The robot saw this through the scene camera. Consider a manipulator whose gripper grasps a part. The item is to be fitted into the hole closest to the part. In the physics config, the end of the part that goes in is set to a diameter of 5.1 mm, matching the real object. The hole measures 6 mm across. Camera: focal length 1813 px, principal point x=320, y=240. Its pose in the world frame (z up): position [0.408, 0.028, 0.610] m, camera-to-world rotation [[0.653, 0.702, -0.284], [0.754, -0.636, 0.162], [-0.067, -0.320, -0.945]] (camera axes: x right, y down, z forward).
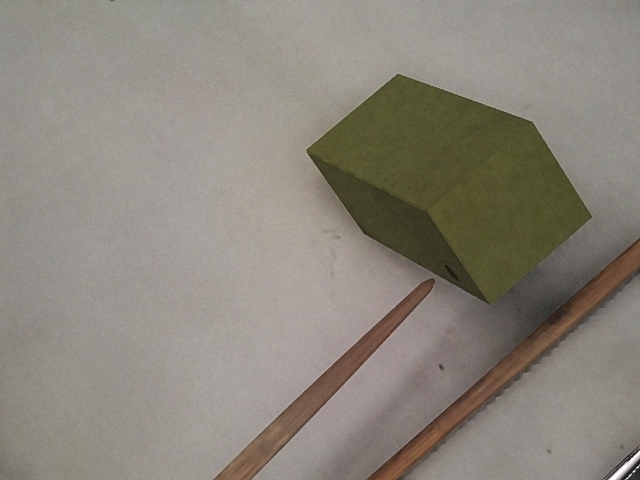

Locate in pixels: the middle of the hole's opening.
x=452, y=273

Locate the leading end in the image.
x=433, y=279

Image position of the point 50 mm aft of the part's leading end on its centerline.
x=313, y=399

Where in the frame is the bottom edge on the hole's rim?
x=459, y=281

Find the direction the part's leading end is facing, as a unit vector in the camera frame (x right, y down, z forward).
[0.68, -0.64, 0.36]

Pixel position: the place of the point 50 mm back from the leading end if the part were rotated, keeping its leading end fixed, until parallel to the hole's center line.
x=299, y=395

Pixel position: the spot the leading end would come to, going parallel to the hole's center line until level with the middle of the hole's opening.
x=446, y=268

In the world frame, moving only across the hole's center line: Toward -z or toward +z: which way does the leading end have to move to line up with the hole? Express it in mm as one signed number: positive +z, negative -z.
0.7

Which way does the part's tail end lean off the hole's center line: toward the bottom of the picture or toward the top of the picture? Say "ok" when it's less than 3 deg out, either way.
Down

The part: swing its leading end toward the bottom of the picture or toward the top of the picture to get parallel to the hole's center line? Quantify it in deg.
Down, 4 deg

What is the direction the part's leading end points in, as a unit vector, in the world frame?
[-0.11, 0.98, -0.18]

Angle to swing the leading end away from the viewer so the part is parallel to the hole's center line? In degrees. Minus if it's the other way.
-12

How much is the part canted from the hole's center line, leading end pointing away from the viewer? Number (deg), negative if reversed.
12

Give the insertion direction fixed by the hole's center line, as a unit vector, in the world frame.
[0.00, 1.00, 0.00]
